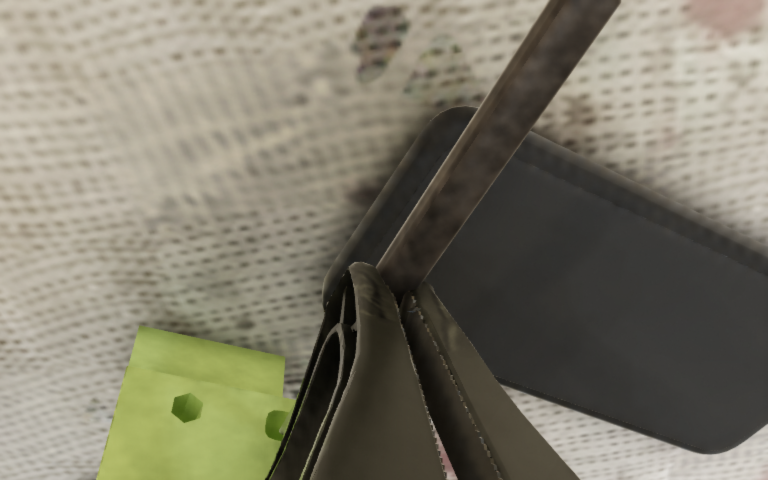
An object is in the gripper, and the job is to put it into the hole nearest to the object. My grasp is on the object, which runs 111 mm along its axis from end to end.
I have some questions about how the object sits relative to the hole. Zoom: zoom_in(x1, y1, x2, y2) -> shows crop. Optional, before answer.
zoom_in(240, 380, 340, 480)
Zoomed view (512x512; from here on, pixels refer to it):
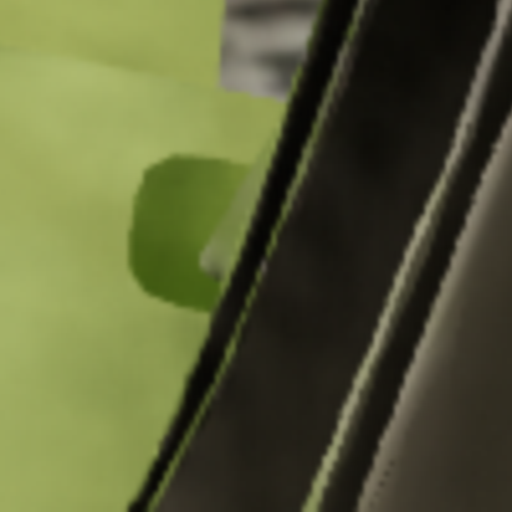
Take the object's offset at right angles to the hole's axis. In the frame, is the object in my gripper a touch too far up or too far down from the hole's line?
down
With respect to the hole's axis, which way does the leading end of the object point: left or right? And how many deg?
left, 5°
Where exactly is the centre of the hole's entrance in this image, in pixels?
[228, 238]
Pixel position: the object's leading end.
[261, 274]
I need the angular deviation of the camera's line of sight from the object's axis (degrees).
38°
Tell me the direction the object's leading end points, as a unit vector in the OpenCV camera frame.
[-0.43, 0.68, 0.60]
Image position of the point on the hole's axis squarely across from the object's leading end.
[248, 206]
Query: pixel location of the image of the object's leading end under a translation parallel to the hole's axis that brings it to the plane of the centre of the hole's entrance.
[241, 304]
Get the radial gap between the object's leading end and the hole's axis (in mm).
3.0 mm
